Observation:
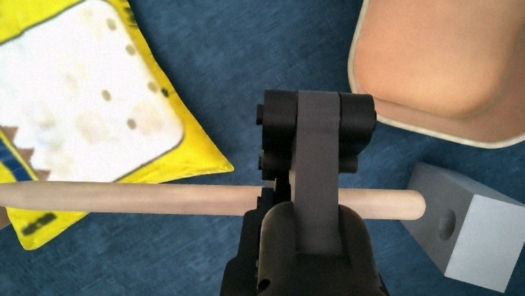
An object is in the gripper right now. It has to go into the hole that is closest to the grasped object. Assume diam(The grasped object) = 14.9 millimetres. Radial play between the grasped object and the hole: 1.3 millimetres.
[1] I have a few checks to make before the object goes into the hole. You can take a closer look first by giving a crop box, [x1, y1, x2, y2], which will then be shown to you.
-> [320, 106, 510, 296]
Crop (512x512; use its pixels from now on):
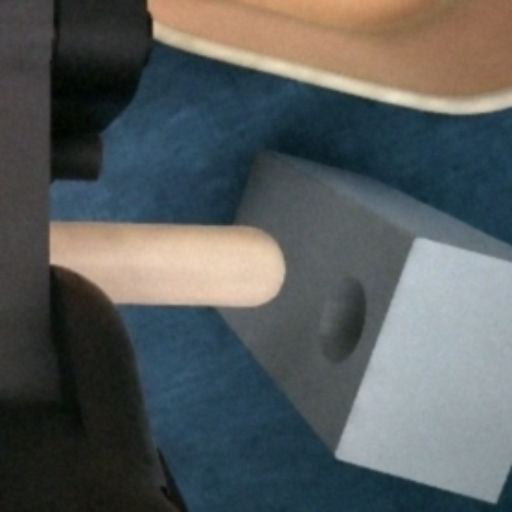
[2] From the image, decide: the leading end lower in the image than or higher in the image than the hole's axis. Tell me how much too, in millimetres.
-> higher, 6.4 mm
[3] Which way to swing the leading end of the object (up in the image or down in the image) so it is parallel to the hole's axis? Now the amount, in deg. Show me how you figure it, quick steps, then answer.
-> Leading end at (274, 267)
30 mm back along its center line: (120, 263)
If it were straight, that would be at (120, 224)
The difference has a component of 36.8 px down in the image
At about 5.28 px/mm, that's 36.8 / 5.28 = 7.0 mm
Its back end leans asin(7.0 / 30) = 13° that way, so its leading end points up in the image
Final answer: down, 13°
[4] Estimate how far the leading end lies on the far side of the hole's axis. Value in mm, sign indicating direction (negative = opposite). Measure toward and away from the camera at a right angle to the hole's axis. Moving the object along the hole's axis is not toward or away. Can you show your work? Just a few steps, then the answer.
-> Leading end at (274, 267), hole at (341, 319)
Gap along the axis ≈ 19.0 mm
Pushed straight in, it lands at (373, 294)
Its miss has a component of 24.9 px toward the camera
Scale that way ≈ 2.59 px/mm
Offset = 24.9 / 2.59 = 9.6 mm
Final answer: -9.6
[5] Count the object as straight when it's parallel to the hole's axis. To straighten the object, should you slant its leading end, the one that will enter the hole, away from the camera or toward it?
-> toward
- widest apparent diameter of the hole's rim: 88 px
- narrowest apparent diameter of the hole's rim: 43 px
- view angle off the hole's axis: 64°
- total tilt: 15°
